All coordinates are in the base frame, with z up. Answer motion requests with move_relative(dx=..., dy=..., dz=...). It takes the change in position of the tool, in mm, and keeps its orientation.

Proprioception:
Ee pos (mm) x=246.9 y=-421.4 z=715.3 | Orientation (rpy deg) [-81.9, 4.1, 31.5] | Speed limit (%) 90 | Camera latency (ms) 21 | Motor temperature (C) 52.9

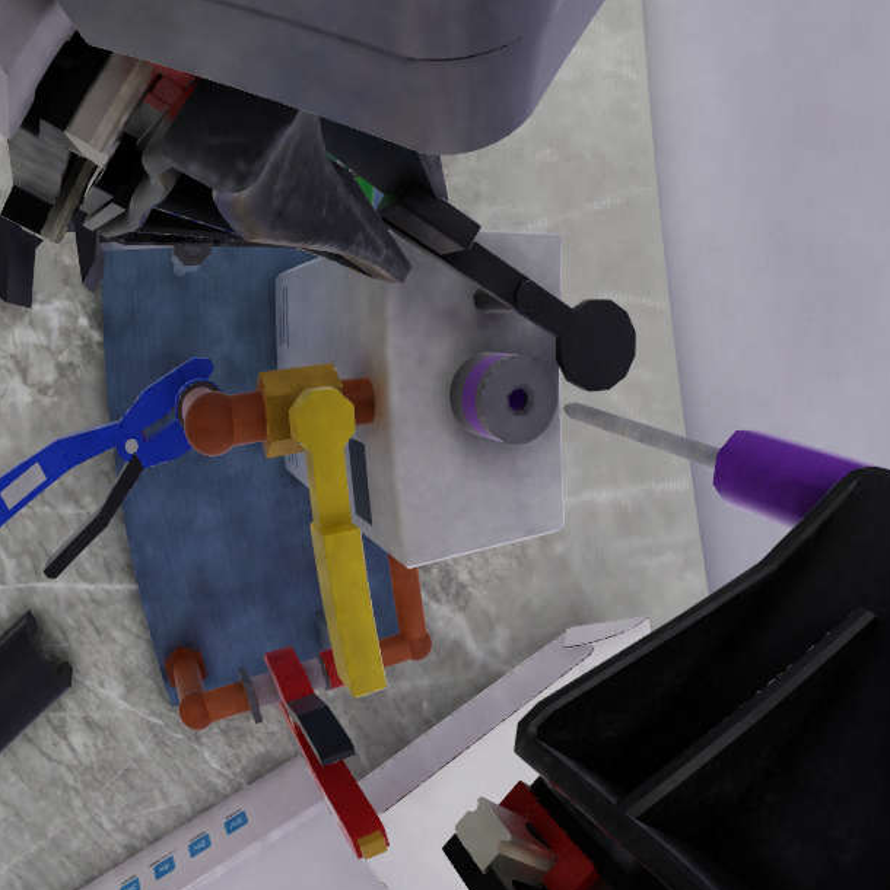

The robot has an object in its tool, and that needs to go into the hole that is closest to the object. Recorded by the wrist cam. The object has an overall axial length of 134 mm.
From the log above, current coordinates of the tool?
x=246.9 y=-421.4 z=715.3
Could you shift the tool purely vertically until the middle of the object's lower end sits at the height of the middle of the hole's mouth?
move_relative(dx=0.0, dy=0.0, dz=-18.3)
